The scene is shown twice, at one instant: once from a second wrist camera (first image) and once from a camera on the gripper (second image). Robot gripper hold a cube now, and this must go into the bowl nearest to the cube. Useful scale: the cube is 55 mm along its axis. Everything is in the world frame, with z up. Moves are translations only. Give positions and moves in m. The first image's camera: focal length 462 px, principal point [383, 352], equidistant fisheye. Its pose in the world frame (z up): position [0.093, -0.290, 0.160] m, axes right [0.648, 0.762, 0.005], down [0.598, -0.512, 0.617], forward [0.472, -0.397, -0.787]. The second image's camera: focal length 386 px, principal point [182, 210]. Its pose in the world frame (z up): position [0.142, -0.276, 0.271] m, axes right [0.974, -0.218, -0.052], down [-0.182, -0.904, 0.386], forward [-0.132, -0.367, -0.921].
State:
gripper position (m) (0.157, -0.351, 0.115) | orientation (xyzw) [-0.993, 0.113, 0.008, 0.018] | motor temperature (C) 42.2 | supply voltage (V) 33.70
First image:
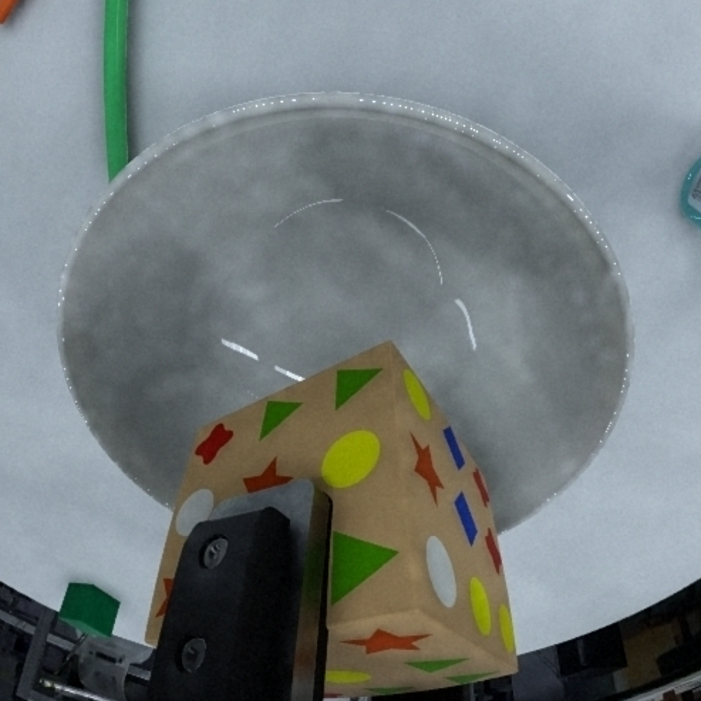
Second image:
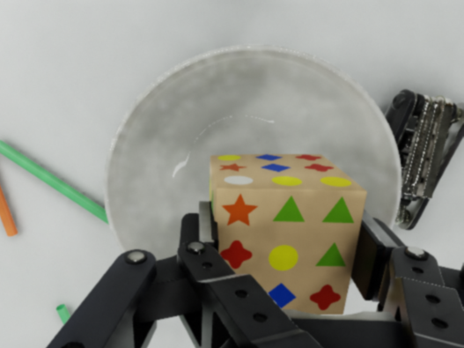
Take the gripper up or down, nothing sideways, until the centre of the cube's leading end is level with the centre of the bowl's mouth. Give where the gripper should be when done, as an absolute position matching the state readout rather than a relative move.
(0.157, -0.351, 0.111)
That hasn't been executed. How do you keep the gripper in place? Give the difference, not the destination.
(0.000, 0.000, 0.000)
